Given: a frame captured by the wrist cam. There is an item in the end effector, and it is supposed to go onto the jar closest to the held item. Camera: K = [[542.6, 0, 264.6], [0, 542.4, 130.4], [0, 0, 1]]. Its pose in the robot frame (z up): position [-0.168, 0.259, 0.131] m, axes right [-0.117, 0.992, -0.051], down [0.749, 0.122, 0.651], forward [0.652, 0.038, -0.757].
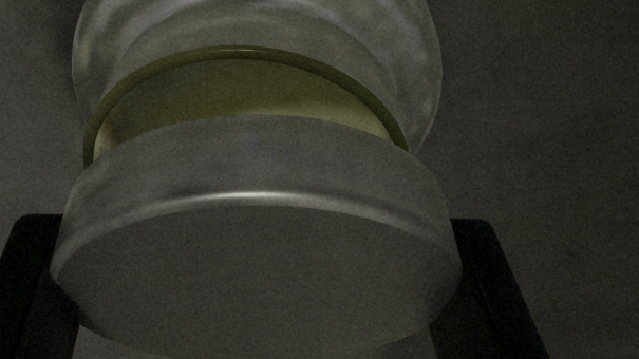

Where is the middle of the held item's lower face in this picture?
(257, 233)
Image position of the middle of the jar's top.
(245, 188)
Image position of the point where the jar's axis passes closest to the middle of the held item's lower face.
(241, 221)
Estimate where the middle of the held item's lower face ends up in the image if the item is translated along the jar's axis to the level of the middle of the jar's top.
(259, 199)
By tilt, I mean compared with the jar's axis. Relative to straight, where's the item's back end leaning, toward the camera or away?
It's leaning away from the camera.
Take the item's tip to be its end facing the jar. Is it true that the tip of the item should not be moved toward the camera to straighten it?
Yes
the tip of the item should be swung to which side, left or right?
right
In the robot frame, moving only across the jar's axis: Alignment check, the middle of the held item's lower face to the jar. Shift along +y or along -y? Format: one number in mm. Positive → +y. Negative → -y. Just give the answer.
-2.9
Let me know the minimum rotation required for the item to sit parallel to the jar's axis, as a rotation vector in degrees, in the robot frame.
[5, -10, 0]
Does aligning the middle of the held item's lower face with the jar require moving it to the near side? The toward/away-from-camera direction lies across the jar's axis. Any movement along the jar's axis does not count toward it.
yes
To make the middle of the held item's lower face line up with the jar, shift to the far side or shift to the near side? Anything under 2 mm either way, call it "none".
near side
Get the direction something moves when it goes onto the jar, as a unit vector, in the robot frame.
[0.00, 0.00, -1.00]
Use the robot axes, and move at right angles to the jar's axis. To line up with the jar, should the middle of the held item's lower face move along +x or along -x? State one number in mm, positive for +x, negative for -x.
-2.6
